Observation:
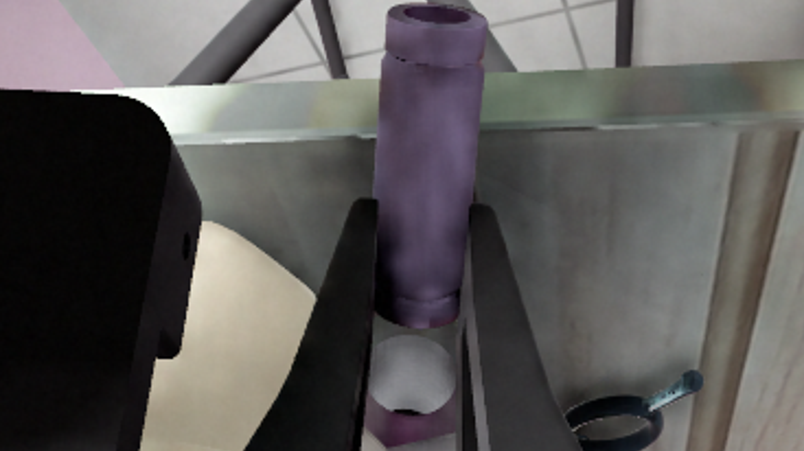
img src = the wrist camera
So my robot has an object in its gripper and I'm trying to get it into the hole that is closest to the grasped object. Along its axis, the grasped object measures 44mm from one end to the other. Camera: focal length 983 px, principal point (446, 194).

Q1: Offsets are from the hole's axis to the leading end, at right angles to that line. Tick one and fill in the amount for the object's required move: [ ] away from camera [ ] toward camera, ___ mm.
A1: Toward camera, 1.5 mm
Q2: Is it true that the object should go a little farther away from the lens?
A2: No
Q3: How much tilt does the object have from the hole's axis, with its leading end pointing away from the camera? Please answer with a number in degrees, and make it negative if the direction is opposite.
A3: -25
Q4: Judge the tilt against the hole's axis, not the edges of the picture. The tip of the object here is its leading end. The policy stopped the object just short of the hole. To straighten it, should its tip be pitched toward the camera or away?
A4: Its tip should be pitched away from the camera.
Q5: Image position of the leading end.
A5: (416, 306)
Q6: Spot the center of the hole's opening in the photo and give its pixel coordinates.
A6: (410, 372)
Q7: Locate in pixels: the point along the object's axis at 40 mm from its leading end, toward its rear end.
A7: (435, 44)
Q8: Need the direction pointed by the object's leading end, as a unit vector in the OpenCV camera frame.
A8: [-0.07, 0.90, 0.43]
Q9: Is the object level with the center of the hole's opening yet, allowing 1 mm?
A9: no
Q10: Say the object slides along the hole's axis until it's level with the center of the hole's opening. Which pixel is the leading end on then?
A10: (411, 364)
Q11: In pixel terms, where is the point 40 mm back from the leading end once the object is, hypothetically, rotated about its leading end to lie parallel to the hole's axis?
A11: (430, 118)
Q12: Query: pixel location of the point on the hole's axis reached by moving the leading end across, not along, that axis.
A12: (415, 314)
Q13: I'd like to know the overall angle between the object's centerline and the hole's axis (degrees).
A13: 25°
